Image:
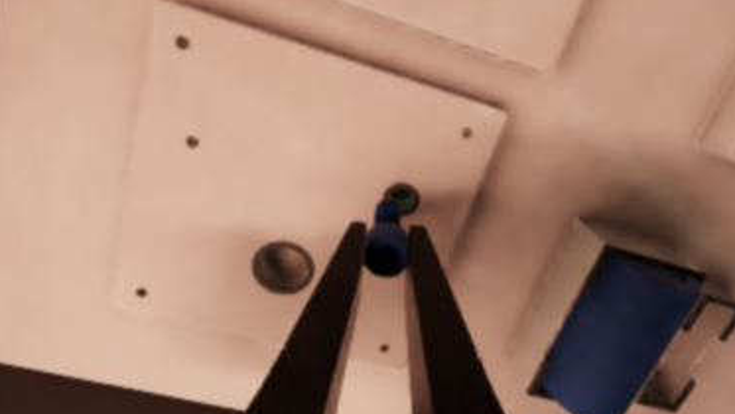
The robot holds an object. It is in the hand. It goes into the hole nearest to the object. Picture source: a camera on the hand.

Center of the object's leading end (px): (387, 210)
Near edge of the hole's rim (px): (400, 188)
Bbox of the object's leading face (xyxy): [375, 199, 399, 221]
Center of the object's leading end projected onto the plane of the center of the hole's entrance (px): (387, 206)

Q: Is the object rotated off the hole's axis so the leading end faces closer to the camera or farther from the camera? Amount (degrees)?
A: 0°

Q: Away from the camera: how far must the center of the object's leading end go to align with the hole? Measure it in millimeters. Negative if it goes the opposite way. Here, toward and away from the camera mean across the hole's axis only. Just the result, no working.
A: -2.3

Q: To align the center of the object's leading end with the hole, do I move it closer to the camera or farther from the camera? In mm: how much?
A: 2.3 mm closer
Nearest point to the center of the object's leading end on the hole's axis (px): (401, 203)
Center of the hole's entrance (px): (401, 200)
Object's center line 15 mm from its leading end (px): (387, 233)

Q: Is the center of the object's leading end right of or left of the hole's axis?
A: Left
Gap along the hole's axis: 2.7 mm
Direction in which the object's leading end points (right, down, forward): [-0.04, -0.29, 0.96]
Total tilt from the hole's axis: 0°
